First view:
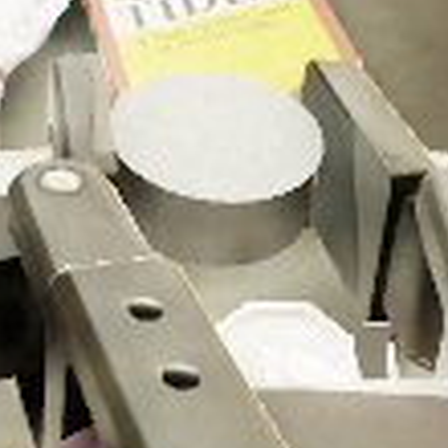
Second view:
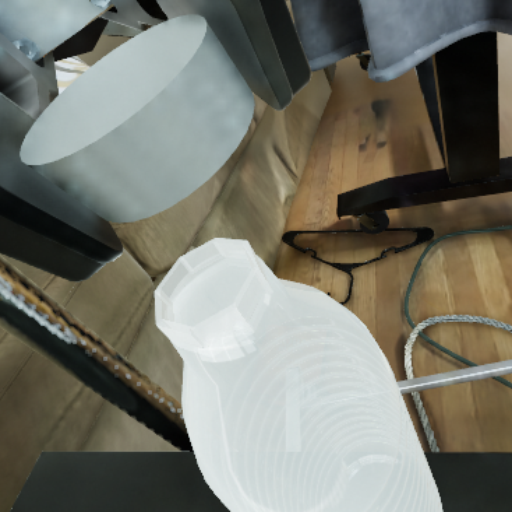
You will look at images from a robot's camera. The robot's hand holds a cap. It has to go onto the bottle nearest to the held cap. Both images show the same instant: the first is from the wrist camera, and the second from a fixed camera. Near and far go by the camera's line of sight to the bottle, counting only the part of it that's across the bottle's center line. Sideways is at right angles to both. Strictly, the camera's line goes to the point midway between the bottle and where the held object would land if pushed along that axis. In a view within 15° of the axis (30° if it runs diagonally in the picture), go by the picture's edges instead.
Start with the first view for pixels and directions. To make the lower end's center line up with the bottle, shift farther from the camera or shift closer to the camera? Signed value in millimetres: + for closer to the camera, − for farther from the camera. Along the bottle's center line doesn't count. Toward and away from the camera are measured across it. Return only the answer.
6.0
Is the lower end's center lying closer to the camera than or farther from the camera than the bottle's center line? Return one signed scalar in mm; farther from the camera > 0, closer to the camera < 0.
6.0
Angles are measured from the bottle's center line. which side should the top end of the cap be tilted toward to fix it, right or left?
left
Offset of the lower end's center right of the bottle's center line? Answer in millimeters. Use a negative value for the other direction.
-9.8
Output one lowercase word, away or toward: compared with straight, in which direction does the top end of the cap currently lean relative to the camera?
away
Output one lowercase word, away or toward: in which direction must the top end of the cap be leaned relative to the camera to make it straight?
toward
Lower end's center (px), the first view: (204, 195)
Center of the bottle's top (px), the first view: (279, 359)
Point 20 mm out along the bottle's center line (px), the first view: (277, 280)
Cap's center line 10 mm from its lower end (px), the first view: (212, 141)
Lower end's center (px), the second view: (171, 142)
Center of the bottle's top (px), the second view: (204, 279)
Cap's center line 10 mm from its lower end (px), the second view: (124, 92)
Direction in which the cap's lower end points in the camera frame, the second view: [0.42, 0.62, 0.66]
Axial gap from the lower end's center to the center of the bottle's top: 32.6 mm
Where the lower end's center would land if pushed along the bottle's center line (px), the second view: (253, 272)
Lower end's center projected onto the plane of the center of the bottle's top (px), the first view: (215, 329)
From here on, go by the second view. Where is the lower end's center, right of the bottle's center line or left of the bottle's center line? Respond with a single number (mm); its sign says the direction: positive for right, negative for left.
8.9
